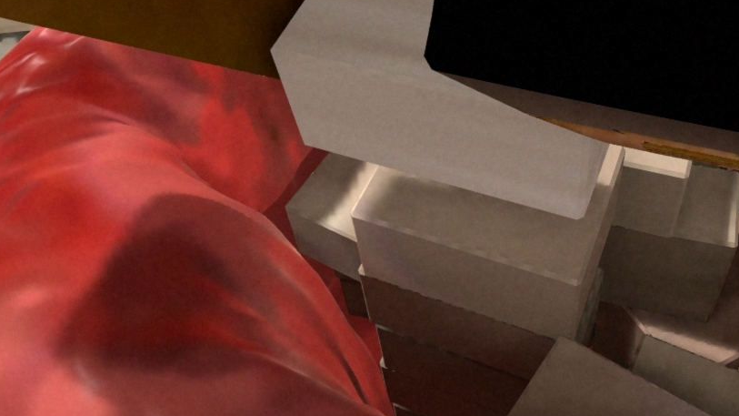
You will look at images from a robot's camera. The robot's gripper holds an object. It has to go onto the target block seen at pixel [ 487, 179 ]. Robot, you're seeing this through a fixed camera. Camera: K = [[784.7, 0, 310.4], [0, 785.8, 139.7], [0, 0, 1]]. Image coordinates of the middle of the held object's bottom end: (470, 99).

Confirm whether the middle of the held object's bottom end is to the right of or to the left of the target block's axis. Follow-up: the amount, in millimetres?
Left, 2.1 mm
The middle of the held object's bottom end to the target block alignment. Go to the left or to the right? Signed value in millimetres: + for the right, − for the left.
+2.1
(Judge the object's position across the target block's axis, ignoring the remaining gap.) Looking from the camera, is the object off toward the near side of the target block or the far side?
Near side
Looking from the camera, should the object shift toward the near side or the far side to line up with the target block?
Far side
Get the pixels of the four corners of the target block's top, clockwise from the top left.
(414, 95), (628, 144), (581, 286), (346, 213)
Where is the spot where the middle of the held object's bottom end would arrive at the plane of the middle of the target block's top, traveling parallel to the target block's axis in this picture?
(474, 217)
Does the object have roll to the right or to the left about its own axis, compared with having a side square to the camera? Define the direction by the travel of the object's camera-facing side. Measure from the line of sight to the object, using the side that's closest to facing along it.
Left
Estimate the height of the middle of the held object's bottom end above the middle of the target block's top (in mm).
24.7 mm
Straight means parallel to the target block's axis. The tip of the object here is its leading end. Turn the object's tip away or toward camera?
toward
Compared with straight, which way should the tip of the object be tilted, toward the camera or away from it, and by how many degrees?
Toward the camera, 4°
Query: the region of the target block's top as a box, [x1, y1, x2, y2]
[346, 95, 628, 286]
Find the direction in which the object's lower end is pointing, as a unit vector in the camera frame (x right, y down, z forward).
[0.22, 0.62, 0.75]
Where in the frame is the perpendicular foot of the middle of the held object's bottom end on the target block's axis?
(485, 60)
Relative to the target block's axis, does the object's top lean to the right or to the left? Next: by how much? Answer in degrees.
Left, 2 deg
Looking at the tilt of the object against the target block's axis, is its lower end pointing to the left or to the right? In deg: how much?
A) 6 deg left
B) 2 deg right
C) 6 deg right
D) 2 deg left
B
